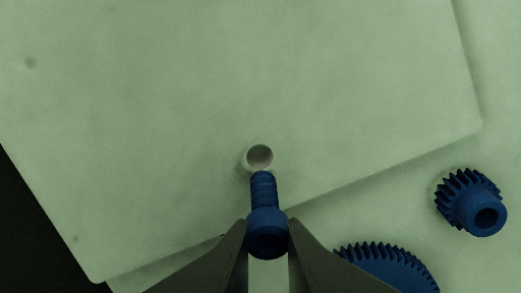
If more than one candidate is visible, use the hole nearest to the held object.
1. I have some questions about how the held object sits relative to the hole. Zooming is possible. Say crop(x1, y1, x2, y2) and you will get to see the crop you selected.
crop(190, 120, 320, 250)
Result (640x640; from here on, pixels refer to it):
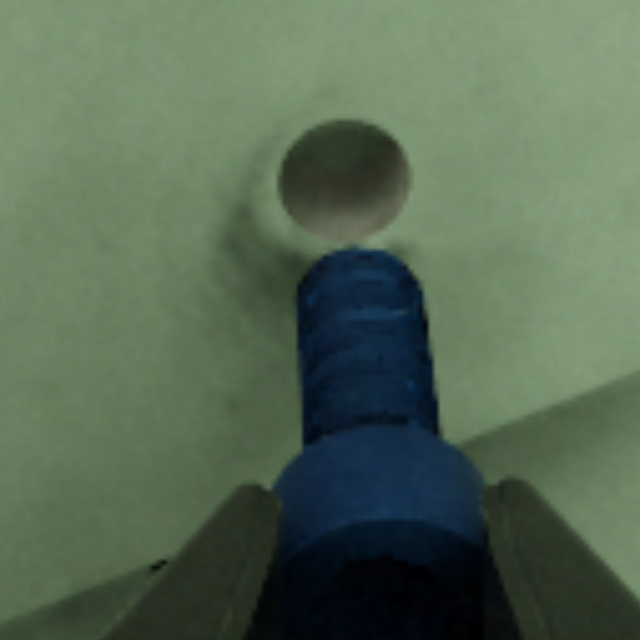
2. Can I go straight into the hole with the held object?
Not yet. Tilt the held object's rear end 3° to the right and 11° toward the viewer, pivoting on its leading end. Move the held object 1.6 mm toward the viewer. Then push it straight in.
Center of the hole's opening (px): (345, 182)
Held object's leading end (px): (359, 299)
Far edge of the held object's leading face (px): (369, 350)
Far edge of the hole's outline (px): (355, 241)
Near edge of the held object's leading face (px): (350, 246)
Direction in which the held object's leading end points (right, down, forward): [-0.05, -0.54, 0.84]
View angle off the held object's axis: 36°
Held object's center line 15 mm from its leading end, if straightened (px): (377, 407)
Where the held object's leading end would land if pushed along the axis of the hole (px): (344, 204)
